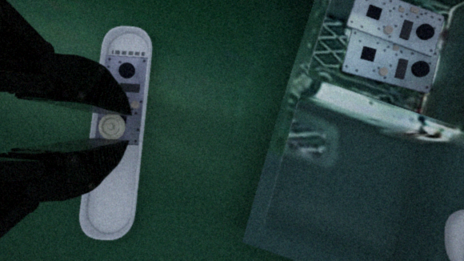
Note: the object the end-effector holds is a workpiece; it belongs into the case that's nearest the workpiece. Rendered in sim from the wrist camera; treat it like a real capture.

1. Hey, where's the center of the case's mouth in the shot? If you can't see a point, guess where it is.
(116, 126)
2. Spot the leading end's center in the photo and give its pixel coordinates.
(112, 126)
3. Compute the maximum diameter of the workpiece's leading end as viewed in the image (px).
27
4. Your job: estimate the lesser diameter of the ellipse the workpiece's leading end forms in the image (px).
26
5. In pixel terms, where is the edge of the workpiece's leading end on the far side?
(99, 123)
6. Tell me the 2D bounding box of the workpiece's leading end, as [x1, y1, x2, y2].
[99, 113, 125, 139]
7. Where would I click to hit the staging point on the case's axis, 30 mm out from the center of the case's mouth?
(97, 121)
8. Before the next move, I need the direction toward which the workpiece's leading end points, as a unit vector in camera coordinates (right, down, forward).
[0.02, 0.05, 1.00]
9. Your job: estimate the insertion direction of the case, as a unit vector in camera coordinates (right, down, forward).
[-0.01, 0.14, 0.99]
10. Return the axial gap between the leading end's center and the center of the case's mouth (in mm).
3
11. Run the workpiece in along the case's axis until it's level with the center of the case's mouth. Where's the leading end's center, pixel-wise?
(113, 127)
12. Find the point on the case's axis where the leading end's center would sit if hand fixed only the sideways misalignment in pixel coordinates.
(115, 126)
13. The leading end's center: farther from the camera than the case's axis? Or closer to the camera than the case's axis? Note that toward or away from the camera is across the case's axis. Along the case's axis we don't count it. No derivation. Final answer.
farther
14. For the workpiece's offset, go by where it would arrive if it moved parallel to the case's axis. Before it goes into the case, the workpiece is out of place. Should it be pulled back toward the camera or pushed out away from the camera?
Pulled back
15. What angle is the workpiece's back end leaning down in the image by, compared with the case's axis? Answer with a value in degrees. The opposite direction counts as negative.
6
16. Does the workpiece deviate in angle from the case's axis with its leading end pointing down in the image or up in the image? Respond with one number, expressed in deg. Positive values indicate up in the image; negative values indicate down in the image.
6
